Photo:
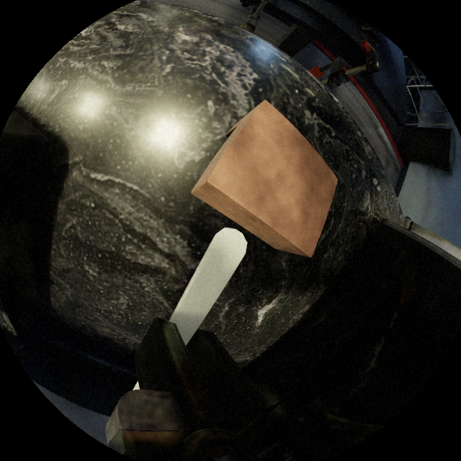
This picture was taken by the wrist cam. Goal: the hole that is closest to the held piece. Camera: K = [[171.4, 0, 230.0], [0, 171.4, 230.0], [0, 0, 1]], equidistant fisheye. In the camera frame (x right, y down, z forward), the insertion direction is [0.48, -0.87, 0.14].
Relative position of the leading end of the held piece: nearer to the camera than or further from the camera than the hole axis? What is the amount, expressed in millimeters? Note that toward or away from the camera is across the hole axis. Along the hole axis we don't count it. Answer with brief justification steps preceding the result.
Leading end at (238, 231), hole at (252, 222)
Gap along the axis ≈ 6.4 mm
Pushed straight in, it lands at (247, 214)
Its miss has a component of 4.2 px nearer to the camera
Scale that way ≈ 0.7 px/mm
Offset = 4.2 / 0.7 = 6.0 mm
Answer: 6.0 mm nearer

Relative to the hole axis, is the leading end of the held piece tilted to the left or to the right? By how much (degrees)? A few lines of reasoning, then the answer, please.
Leading end at (238, 231)
30 mm back along its center line: (195, 307)
If it were straight, that would be at (196, 307)
The difference has a component of 0.4 px to the left
At about 2.95 px/mm, that's 0.4 / 2.95 = 0.1 mm
Its back end leans asin(0.1 / 30) = 0° that way
Answer: 0°

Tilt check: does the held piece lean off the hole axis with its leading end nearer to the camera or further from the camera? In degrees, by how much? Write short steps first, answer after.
If it were straight, the held piece would be seen about 81° from end-on
It's seen about 81° from end-on
Its back end leans 81 - 81 = 0°
Answer: 0°

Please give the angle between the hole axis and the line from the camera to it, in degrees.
76

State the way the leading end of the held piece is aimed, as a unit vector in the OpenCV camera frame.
[0.48, -0.87, 0.14]

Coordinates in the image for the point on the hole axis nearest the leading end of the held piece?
(244, 237)
